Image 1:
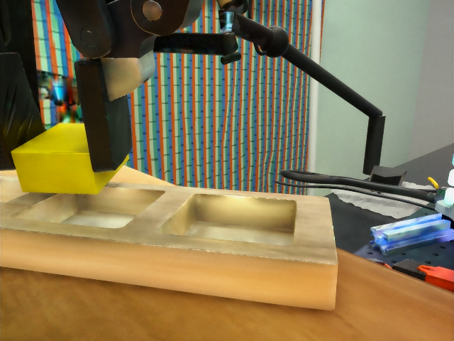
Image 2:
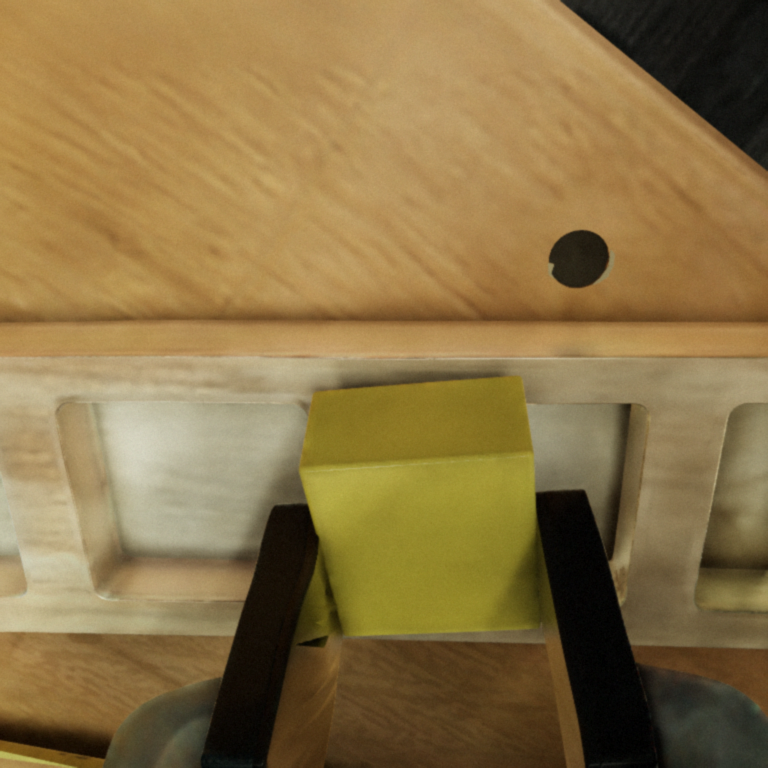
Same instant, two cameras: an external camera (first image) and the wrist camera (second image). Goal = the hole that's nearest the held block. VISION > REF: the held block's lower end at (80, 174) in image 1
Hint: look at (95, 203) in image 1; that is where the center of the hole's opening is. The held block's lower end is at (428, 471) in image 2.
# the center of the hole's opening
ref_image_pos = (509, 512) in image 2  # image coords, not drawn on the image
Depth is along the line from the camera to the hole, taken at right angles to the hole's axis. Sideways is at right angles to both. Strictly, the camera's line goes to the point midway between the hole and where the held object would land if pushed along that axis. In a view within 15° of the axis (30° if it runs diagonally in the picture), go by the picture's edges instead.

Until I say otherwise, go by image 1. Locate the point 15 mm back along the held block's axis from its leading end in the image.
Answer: (73, 137)
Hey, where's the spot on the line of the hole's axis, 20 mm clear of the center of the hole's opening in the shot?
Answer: (91, 147)
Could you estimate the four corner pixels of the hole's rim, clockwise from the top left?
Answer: (6, 217), (77, 184), (167, 191), (121, 229)
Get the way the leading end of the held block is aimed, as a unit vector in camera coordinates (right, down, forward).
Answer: [0.02, 0.91, 0.41]
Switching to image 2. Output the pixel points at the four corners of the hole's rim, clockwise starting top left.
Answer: (381, 402), (650, 402), (624, 610), (388, 606)
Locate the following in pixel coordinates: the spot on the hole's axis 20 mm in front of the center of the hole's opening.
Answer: (521, 596)
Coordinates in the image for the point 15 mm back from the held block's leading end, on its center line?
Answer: (427, 549)
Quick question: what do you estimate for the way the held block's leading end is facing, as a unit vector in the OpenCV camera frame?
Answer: [0.05, -0.58, 0.81]
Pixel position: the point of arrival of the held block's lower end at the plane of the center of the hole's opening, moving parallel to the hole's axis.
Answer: (428, 448)
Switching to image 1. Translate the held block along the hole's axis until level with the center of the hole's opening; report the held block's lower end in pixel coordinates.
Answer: (82, 191)
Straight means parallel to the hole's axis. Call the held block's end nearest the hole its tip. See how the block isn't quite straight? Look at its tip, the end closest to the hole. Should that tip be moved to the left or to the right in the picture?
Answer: Left
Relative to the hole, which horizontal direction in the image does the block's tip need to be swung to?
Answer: Left
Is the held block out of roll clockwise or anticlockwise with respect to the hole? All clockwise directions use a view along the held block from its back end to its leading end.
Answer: Anticlockwise
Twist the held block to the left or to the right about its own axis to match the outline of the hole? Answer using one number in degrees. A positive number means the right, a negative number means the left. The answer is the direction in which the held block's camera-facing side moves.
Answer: -6
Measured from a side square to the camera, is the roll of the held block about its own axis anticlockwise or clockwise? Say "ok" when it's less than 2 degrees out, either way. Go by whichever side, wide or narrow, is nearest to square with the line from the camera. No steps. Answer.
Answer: Clockwise
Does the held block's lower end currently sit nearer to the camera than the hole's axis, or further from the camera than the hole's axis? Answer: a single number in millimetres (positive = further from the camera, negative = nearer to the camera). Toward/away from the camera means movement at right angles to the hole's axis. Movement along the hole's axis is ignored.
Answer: +16.4
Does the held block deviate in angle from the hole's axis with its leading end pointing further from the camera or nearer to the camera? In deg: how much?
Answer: Further, 9 degrees
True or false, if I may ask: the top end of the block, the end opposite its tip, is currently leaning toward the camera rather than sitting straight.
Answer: True
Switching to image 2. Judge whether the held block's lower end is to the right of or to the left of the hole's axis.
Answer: Left
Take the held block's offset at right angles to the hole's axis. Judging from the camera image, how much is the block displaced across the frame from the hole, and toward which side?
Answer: 11.7 mm toward the left
